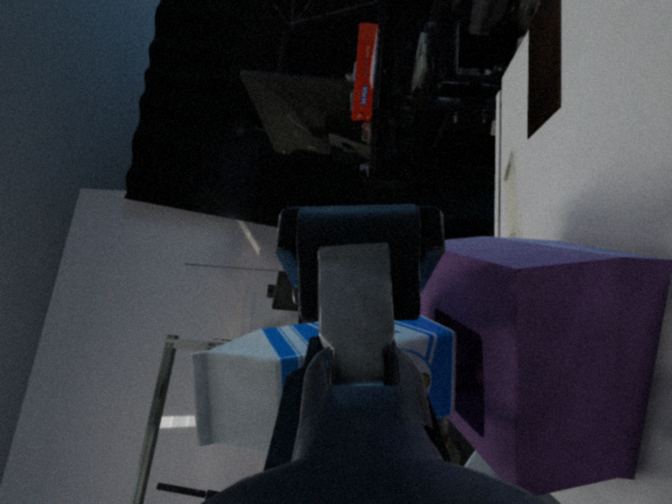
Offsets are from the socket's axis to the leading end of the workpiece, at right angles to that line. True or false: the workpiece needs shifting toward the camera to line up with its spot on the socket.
True
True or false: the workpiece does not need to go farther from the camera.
True
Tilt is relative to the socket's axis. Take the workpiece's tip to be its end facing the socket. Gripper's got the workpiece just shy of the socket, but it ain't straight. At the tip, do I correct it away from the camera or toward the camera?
Toward
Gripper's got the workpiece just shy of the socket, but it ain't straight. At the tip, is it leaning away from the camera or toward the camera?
Away
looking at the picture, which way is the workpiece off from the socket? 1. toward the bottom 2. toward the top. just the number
2
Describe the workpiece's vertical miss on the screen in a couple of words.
Too far up
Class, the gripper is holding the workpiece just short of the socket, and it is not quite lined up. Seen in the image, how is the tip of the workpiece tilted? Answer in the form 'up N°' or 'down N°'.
up 1.7°
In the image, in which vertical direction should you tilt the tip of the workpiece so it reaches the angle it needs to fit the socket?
Down
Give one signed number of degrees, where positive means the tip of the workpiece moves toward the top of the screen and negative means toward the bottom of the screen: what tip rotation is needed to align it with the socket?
-1.7
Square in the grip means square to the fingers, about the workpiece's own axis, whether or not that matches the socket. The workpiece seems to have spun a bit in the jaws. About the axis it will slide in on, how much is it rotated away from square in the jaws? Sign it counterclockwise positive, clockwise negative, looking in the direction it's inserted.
-5.5°
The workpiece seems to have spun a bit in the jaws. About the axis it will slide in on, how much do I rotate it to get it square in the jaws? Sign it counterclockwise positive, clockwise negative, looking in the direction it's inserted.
5.5°
